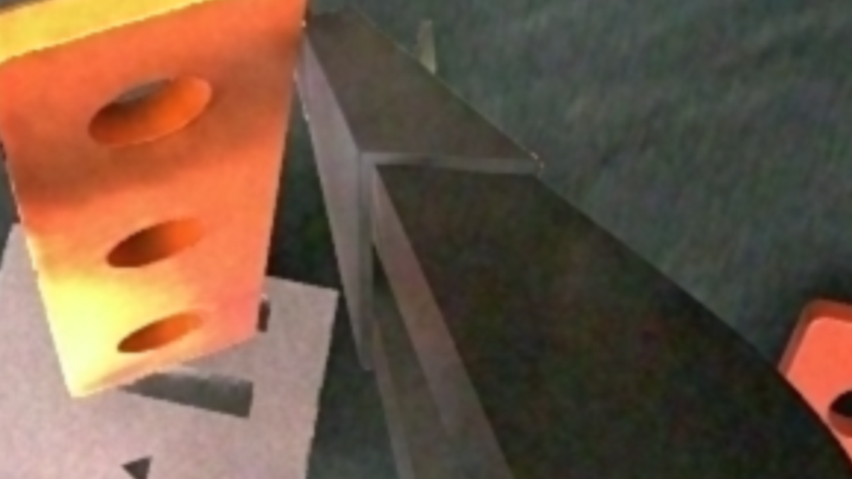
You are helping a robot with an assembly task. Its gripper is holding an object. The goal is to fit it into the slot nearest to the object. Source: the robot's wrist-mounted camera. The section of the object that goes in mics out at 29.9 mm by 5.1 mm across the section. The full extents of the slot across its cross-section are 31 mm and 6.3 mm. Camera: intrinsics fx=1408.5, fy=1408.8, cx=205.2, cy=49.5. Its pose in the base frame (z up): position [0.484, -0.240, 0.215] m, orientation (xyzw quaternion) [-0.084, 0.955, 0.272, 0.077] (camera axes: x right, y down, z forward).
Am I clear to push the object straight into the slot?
Not yet. Roll the object 32 degrees clockwise, as seen from its rear end. Then push it straight in.

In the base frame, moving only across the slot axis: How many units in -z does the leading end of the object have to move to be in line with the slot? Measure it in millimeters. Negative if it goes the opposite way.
0.2

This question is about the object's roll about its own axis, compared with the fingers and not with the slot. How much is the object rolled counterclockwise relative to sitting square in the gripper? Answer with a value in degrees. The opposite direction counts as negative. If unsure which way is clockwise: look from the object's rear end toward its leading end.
17

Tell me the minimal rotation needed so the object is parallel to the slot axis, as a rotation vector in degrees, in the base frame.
[0, 0, 1]

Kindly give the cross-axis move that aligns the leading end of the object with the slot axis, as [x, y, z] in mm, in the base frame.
[0.5, -0.1, -0.2]

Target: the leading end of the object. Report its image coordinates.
[159, 353]

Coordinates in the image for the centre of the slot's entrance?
[160, 380]

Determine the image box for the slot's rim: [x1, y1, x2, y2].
[64, 342, 256, 419]

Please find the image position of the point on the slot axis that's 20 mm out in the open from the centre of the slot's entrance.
[156, 345]

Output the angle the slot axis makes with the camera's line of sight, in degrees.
15

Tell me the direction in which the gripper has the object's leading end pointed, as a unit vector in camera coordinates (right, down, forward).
[-0.02, 0.48, 0.88]

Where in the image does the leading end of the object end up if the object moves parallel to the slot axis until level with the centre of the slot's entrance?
[162, 382]

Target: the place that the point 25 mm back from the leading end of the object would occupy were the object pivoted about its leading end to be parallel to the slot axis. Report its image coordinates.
[154, 302]
